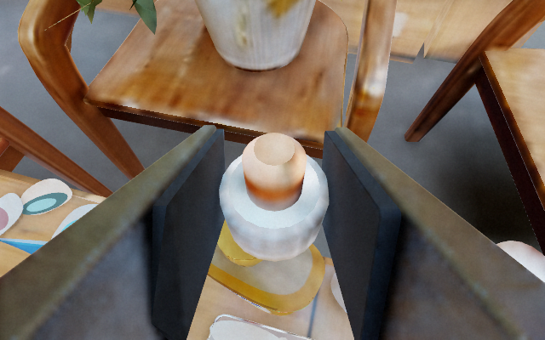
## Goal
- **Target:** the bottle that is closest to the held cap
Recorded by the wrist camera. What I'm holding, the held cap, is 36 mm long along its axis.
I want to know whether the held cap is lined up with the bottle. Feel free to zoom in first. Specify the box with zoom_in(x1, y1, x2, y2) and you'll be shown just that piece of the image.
zoom_in(170, 130, 370, 330)
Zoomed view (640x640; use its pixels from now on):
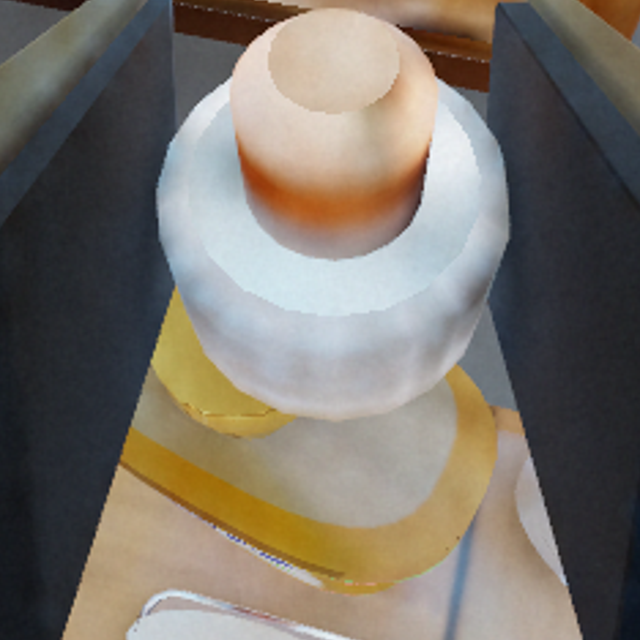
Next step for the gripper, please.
Tilt the held cap's top 5 degrees towards the camera, pivoting on its leading end. Move the held cap 12 mm left and 6 mm away from the camera. Then slide it straight on.
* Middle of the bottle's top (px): (237, 321)
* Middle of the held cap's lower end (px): (334, 268)
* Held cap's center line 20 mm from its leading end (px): (334, 172)
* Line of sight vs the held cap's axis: 24 degrees
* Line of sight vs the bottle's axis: 17 degrees
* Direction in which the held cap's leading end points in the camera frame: [0.01, 0.54, 0.84]
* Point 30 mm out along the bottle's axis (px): (209, 244)
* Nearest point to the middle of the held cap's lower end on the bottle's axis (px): (207, 239)
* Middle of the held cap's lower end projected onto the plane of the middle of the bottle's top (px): (336, 345)
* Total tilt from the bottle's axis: 5 degrees
